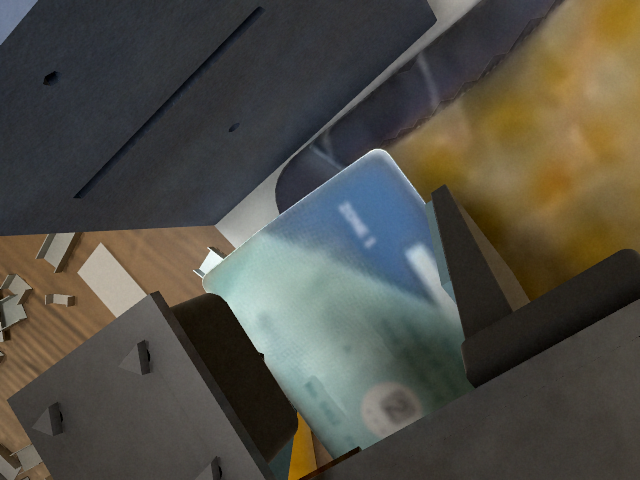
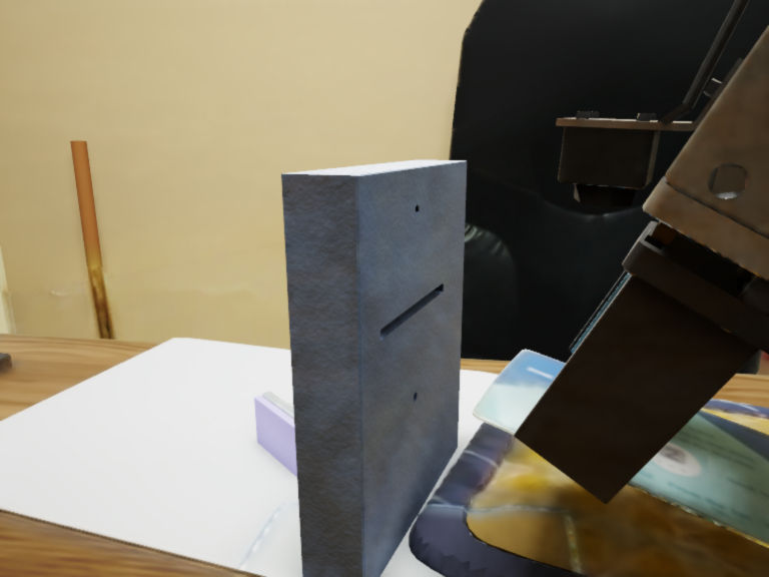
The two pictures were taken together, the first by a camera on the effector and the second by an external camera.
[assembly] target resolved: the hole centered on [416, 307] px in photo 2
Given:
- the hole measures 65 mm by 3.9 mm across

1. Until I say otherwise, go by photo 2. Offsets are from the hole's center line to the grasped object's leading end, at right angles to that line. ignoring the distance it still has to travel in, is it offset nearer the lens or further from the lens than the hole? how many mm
further from the lens, 8.3 mm
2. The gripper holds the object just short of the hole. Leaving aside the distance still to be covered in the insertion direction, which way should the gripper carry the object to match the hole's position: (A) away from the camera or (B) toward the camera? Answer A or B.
B
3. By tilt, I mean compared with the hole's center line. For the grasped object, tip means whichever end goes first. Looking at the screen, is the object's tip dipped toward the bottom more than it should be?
No
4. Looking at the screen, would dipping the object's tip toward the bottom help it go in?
Yes
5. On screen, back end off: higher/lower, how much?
Lower, 12.4°
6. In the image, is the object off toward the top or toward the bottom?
Bottom
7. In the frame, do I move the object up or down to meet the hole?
up
